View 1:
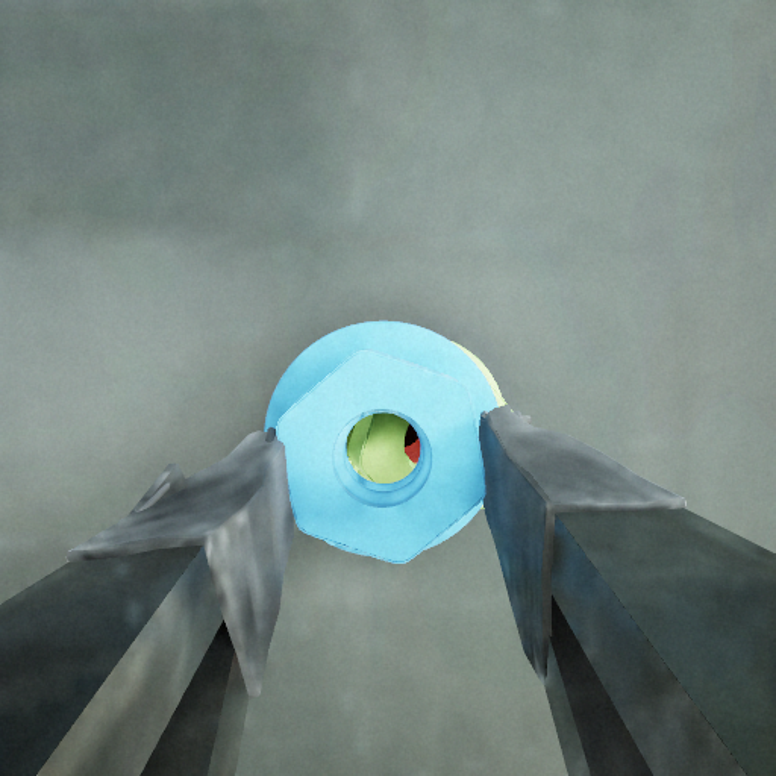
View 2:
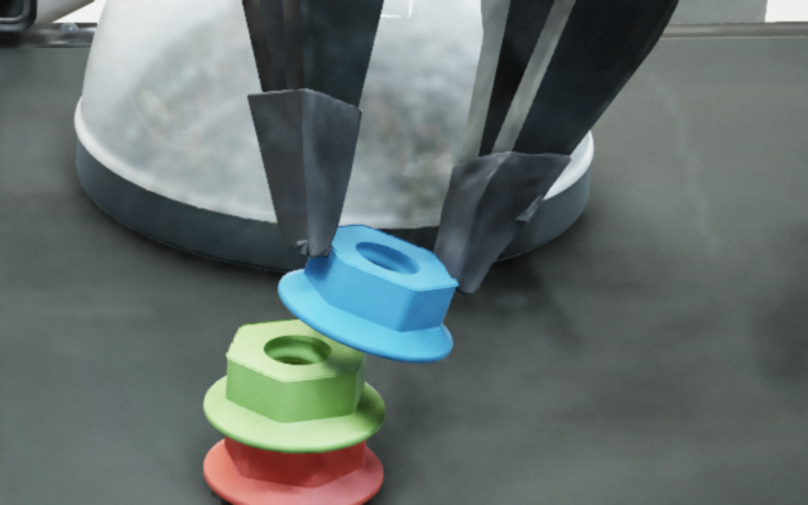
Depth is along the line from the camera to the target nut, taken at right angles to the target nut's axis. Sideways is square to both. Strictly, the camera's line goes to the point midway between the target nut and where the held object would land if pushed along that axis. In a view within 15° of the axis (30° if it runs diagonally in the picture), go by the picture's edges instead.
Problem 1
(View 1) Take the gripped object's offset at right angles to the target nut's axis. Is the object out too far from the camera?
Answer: No
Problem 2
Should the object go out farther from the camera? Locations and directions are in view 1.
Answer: Yes
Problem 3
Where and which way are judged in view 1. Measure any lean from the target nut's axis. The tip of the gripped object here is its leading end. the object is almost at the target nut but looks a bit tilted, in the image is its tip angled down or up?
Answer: its tip is angled up.
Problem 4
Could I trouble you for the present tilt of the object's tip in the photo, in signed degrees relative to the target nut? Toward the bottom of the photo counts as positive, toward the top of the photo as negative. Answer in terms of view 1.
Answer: -9°
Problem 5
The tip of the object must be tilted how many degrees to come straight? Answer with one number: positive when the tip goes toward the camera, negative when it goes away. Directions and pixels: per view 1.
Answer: +15°
